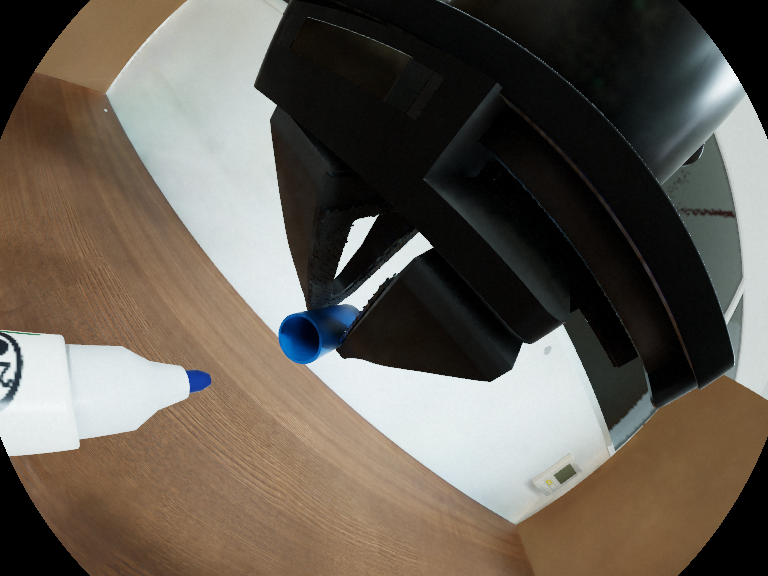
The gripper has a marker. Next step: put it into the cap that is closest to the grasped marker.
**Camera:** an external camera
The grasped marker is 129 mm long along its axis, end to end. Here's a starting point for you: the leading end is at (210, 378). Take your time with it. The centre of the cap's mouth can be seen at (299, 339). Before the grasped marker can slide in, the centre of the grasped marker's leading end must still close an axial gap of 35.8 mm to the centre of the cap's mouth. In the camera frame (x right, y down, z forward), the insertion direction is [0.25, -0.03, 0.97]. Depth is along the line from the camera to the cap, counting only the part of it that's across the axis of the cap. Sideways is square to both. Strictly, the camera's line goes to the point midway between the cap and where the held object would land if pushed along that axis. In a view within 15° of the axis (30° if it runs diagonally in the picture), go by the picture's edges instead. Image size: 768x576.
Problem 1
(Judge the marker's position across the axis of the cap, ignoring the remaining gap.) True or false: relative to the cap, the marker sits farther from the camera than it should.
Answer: False
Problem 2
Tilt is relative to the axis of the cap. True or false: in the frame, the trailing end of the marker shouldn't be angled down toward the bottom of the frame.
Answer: False
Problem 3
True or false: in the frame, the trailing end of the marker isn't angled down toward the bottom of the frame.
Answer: True
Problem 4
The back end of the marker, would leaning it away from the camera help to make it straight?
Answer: No
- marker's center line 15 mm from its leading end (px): (138, 387)
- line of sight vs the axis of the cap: 34°
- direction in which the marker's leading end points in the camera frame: [0.36, 0.11, 0.93]
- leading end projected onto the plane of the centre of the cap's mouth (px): (303, 342)
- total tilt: 11°
